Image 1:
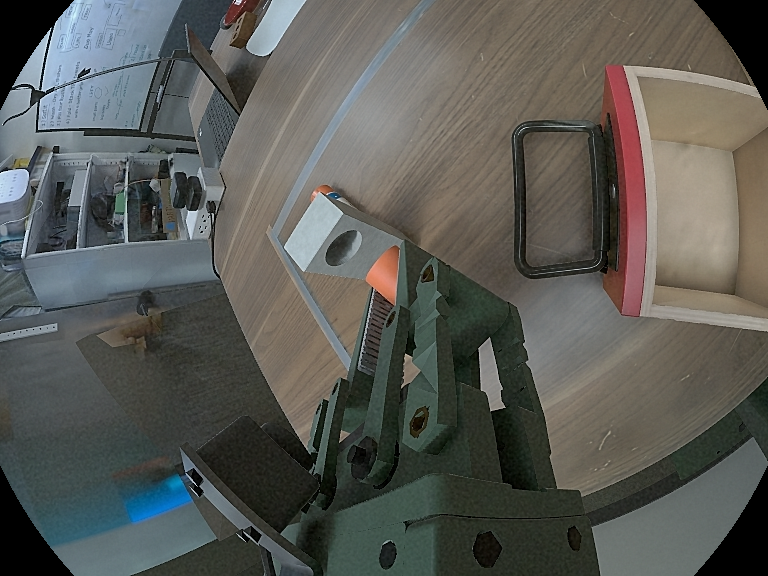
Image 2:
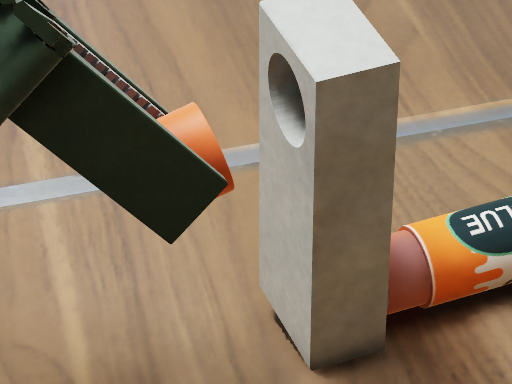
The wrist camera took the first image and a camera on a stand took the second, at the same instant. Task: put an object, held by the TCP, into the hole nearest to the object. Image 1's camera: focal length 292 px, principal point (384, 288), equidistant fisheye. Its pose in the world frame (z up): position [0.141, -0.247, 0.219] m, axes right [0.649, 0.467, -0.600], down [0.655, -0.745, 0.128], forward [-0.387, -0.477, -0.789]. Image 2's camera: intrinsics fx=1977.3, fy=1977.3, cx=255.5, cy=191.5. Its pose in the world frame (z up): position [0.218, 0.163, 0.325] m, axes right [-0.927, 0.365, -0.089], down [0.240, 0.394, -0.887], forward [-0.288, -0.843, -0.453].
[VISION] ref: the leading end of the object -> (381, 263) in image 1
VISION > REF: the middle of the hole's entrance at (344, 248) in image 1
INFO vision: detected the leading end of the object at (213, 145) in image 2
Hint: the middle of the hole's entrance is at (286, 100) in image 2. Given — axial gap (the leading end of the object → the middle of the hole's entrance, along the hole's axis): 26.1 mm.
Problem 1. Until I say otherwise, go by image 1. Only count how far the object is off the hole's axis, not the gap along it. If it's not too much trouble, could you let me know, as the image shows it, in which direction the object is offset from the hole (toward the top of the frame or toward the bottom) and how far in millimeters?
Toward the top of the frame, 9.5 mm
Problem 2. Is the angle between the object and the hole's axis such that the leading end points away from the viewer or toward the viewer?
Toward
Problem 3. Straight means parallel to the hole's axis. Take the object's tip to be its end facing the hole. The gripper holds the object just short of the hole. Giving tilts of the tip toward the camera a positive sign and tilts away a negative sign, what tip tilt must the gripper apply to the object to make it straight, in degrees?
-14°
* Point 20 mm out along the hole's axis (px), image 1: (363, 268)
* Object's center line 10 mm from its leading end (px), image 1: (394, 274)
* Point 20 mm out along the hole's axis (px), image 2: (222, 116)
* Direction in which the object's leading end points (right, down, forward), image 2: [0.90, -0.42, 0.12]
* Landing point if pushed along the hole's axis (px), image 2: (298, 124)
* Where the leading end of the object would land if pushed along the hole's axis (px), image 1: (354, 237)
